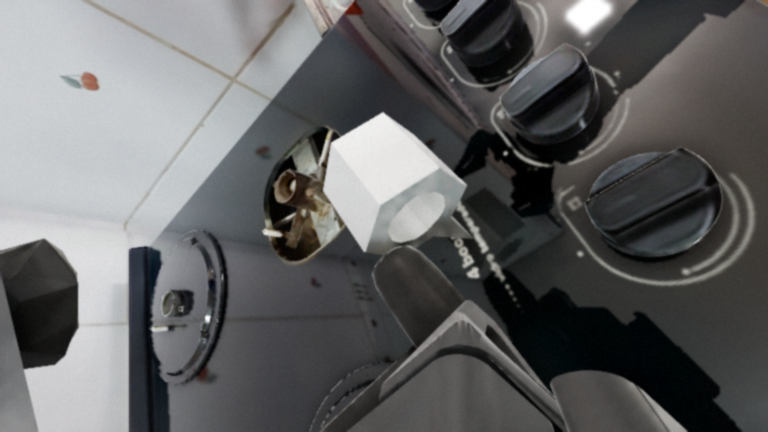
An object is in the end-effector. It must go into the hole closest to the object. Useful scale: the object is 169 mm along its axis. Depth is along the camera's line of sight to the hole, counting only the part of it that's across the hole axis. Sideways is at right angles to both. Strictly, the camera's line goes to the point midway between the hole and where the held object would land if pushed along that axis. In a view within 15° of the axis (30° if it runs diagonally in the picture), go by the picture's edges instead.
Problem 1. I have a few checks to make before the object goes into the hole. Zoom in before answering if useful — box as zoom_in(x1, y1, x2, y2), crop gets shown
zoom_in(260, 140, 460, 340)
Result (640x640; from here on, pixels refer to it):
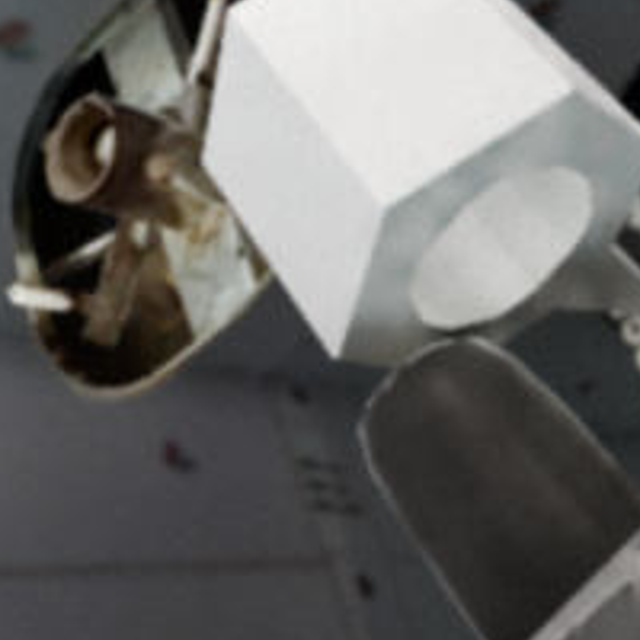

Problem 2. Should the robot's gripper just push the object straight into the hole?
Not yet. Swing the object's rear end 11° toward the camera, pivoting on its leading end. Move the object 0.0198 m right and 0.0040 m toward the camera. Then guide it straight in.
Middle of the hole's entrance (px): (503, 251)
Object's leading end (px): (411, 373)
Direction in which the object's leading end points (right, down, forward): [-0.59, -0.71, 0.38]
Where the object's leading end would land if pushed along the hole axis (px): (396, 352)
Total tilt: 11°
